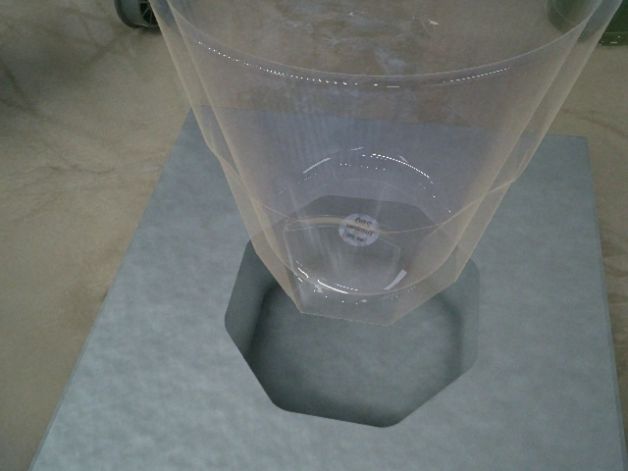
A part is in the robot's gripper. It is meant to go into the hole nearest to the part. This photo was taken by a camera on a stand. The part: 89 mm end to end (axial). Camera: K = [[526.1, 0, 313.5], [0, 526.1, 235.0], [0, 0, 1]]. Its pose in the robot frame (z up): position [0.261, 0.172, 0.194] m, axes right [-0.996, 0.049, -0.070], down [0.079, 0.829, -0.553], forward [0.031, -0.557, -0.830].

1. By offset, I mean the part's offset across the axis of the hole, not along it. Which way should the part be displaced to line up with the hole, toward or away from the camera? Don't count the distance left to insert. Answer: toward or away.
toward

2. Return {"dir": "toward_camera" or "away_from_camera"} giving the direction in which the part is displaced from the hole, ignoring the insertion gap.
{"dir": "away_from_camera"}

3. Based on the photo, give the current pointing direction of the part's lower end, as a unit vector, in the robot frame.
[0.04, 0.04, -1.00]

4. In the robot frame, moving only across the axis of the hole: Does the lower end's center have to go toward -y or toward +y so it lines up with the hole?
+y

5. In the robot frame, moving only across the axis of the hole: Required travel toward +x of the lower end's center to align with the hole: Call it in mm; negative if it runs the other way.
+3.7

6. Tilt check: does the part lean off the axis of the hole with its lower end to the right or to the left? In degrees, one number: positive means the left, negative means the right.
+2

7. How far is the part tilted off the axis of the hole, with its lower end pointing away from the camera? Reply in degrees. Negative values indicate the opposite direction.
-3

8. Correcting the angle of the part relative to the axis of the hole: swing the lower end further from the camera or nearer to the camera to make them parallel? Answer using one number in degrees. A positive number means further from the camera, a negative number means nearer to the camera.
+3

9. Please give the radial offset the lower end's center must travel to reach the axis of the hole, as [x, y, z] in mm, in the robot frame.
[3.7, 19.3, 0.0]

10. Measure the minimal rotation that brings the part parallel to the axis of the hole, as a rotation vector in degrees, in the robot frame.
[-3, 2, 0]
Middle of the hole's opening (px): (352, 295)
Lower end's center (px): (358, 235)
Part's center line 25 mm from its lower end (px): (362, 181)
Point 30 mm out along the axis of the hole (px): (351, 240)
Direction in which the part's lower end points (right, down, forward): [0.03, 0.59, 0.81]
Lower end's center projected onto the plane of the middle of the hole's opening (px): (358, 240)
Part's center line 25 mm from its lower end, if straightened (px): (359, 185)
